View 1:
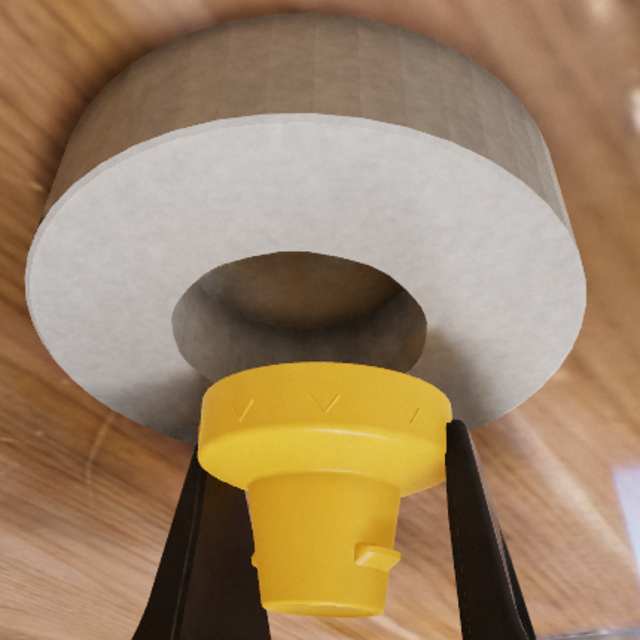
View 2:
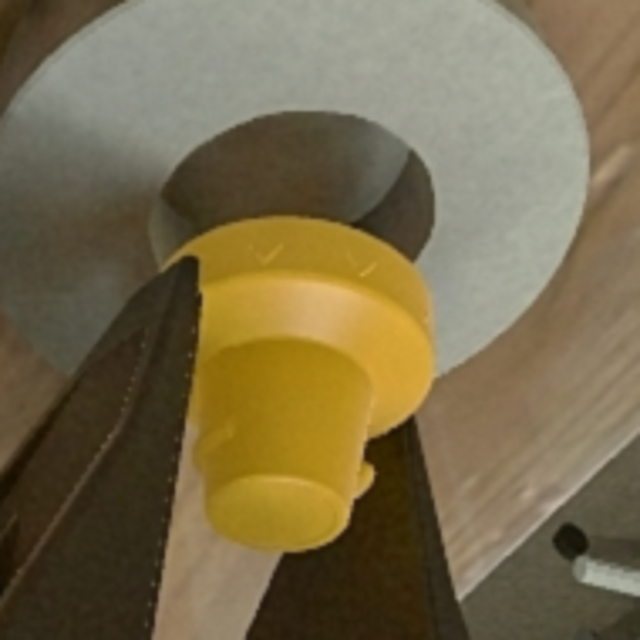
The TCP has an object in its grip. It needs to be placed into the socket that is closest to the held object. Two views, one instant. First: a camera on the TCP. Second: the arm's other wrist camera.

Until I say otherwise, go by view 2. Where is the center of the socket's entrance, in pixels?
x=295, y=225
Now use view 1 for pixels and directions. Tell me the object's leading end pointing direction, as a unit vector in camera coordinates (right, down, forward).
[0.06, -0.87, 0.48]
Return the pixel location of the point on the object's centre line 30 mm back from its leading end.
x=322, y=607
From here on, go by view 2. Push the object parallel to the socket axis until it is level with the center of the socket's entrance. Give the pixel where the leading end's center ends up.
x=283, y=256
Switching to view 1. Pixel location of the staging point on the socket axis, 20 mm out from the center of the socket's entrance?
x=294, y=443
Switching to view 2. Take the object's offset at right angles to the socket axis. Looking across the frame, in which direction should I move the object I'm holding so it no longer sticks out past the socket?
To the right.
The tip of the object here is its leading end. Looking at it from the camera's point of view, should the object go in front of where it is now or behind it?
front
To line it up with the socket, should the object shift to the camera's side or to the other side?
the camera's side
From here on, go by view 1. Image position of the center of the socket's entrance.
x=297, y=337
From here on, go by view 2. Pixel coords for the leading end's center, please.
x=292, y=312
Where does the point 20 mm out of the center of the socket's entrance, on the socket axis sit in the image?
x=313, y=327
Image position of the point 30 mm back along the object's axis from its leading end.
x=277, y=512
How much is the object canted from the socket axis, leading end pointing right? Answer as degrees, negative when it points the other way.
11
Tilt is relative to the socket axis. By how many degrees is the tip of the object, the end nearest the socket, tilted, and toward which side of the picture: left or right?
11° to the right
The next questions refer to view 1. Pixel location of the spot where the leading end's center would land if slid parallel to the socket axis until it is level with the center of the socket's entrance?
x=325, y=353
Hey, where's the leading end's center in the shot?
x=324, y=409
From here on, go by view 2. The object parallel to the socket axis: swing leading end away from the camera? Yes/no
yes
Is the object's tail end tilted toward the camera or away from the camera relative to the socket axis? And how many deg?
away, 4 deg
